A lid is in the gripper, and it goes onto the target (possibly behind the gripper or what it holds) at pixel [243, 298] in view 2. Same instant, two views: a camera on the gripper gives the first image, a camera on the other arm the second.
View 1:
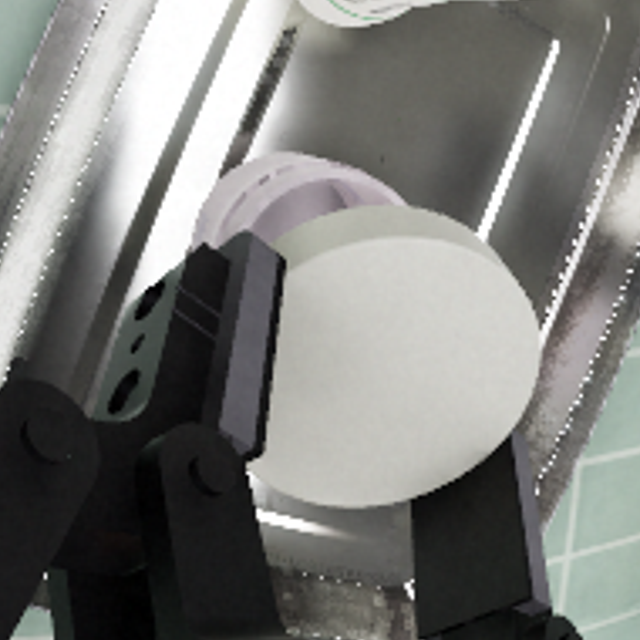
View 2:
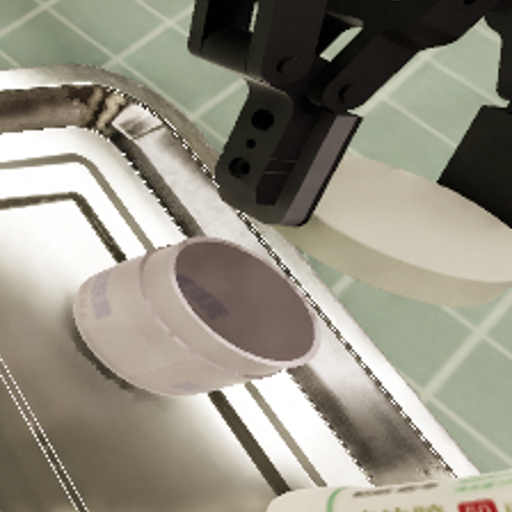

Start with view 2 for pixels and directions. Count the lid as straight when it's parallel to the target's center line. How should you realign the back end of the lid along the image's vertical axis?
Tilt it down

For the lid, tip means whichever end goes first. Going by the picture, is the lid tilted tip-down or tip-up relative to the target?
tip-down

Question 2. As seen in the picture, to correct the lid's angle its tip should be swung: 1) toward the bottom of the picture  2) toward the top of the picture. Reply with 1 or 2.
2

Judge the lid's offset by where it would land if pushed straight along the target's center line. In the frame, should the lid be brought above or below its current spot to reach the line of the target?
Below

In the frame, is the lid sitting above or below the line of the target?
Above

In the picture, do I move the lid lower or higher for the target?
Move it lower in the picture.

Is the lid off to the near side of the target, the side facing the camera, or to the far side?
far
